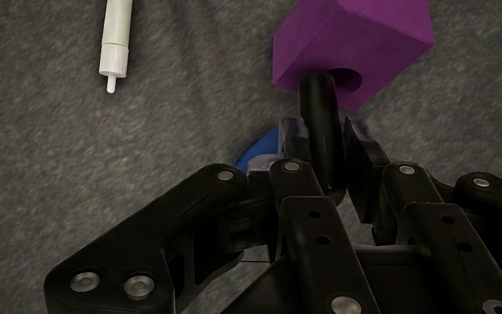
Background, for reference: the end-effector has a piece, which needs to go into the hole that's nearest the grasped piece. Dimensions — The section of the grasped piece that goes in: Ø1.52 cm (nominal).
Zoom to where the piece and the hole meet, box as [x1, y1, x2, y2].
[220, 20, 430, 230]
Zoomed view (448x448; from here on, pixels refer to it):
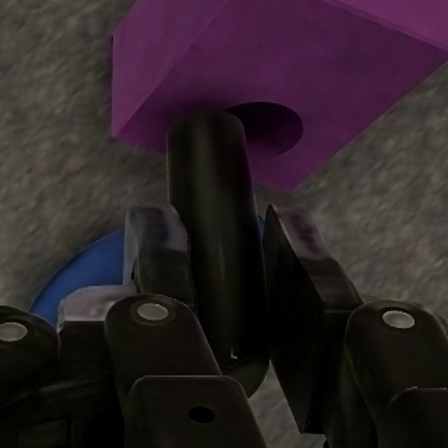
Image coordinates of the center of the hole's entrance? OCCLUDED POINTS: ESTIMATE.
[254, 132]
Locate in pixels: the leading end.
[204, 131]
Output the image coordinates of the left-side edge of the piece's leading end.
[165, 135]
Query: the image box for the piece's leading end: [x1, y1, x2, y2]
[165, 108, 243, 153]
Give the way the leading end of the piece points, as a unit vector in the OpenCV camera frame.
[-0.02, -0.90, 0.44]
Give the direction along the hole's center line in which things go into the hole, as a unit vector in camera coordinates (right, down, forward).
[0.04, -0.88, 0.47]
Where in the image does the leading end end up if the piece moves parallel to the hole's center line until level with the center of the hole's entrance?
[204, 121]
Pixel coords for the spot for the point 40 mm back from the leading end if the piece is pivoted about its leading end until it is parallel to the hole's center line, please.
[210, 325]
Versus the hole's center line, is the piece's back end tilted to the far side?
yes
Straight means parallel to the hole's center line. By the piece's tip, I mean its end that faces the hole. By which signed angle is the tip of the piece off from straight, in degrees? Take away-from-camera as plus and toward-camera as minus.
-2°
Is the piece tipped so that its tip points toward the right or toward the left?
Its tip points toward the left.
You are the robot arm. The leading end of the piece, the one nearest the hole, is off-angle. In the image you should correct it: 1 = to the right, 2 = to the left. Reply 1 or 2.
1
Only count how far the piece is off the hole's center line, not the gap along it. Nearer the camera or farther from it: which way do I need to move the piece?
Farther from it.
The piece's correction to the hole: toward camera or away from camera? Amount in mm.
Away from camera, 4 mm.
